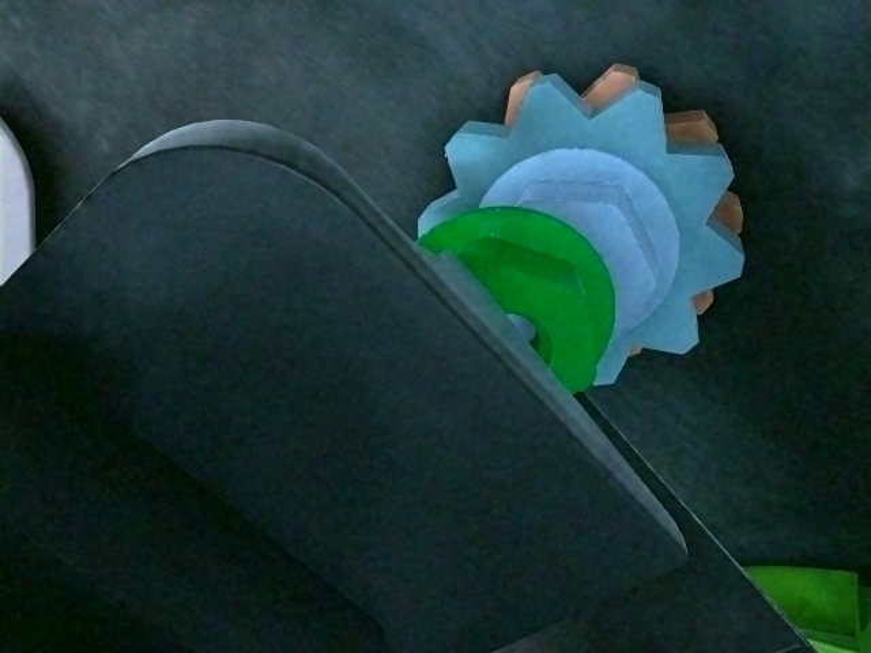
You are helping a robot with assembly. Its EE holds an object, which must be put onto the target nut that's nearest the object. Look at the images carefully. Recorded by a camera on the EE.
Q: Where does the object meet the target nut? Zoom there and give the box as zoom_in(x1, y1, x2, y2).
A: zoom_in(240, 100, 750, 610)
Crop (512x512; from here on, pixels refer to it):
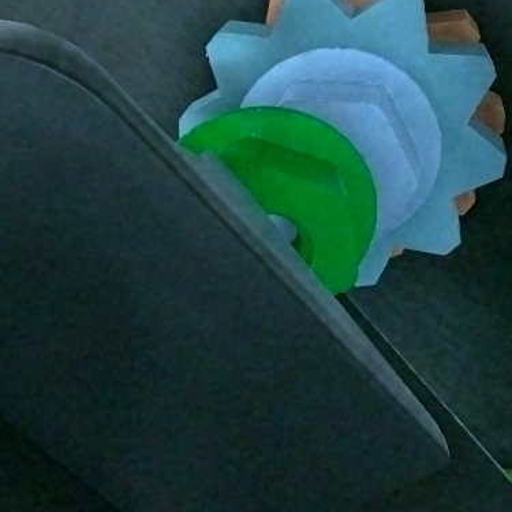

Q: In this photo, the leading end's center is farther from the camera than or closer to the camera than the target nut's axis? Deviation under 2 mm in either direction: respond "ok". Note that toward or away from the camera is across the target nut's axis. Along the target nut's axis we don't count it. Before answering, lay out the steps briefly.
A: Leading end at (260, 213), target nut at (325, 178)
Gap along the axis ≈ 6.1 mm
Pushed straight on, it lands at (267, 196)
Its miss has a component of 35.5 px farther from the camera
Scale that way ≈ 5.94 px/mm
Offset = 35.5 / 5.94 = 6.0 mm
=> Farther

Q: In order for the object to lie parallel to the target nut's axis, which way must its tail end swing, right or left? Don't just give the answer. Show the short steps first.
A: Leading end at (260, 213)
10 mm back along its center line: (264, 246)
If it were straight, that would be at (247, 244)
The difference has a component of 16.9 px right
At about 7.26 px/mm, that's 16.9 / 7.26 = 2.3 mm
Its tail end leans asin(2.3 / 10) = 13° that way, so its leading end points left
=> Left

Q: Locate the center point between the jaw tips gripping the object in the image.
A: (263, 243)

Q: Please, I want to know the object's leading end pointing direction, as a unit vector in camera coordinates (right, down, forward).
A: [0.01, -0.47, 0.88]

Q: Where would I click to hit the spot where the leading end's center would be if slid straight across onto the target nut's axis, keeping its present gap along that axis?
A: (320, 195)
